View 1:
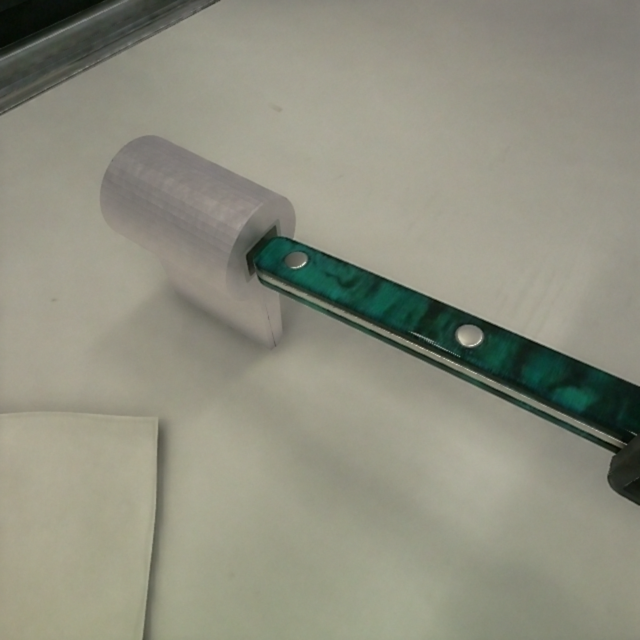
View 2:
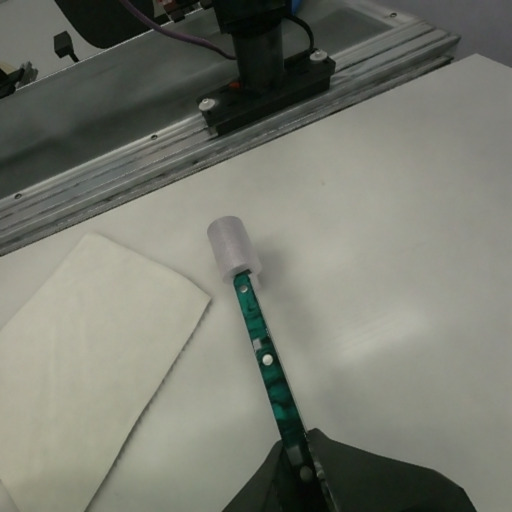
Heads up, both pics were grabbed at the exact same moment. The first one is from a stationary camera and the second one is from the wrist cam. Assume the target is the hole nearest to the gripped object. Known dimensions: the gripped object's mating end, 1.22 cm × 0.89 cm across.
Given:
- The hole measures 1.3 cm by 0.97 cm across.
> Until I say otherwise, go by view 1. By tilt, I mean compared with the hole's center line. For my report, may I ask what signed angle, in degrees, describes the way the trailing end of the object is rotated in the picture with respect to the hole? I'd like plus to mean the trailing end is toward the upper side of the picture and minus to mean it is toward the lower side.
+3°
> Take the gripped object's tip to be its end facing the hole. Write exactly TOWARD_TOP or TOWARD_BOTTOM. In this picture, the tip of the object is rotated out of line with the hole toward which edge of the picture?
TOWARD_BOTTOM
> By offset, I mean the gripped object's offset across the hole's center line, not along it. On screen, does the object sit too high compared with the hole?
No
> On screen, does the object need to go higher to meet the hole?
Yes
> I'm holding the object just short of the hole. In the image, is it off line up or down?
down
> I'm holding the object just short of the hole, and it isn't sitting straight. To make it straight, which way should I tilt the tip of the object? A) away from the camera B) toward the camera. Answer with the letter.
B
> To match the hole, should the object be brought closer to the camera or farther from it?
Farther
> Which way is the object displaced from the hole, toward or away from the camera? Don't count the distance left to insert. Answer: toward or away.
toward
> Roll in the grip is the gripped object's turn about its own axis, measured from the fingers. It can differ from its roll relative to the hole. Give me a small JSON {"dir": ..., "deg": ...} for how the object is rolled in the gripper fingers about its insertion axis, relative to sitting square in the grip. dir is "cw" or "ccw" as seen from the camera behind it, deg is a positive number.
{"dir": "ccw", "deg": 5}
